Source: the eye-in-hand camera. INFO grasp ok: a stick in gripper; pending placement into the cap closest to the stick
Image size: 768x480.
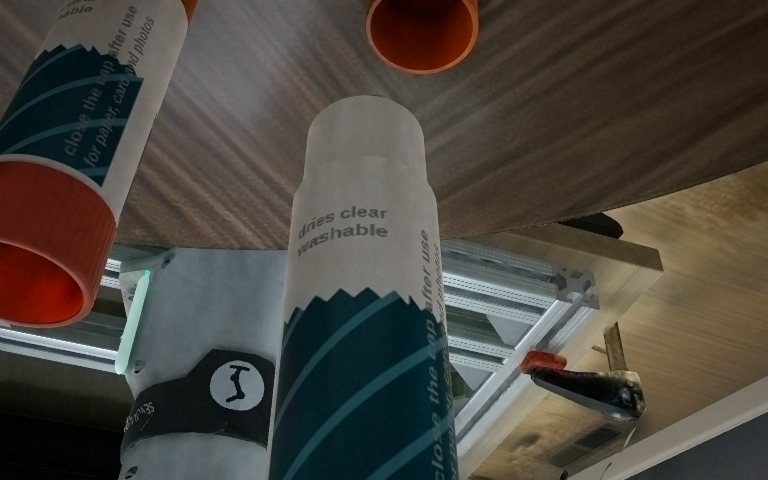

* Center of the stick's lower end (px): (365, 131)
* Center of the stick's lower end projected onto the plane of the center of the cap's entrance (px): (376, 25)
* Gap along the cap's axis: 36 mm
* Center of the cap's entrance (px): (421, 29)

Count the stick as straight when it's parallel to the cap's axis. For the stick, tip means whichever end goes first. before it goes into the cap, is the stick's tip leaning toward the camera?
no

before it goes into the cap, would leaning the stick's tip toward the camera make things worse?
no

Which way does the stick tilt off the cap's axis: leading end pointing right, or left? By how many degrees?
Left, 3.5 deg

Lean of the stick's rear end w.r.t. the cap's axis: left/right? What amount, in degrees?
Right, 3.5 deg
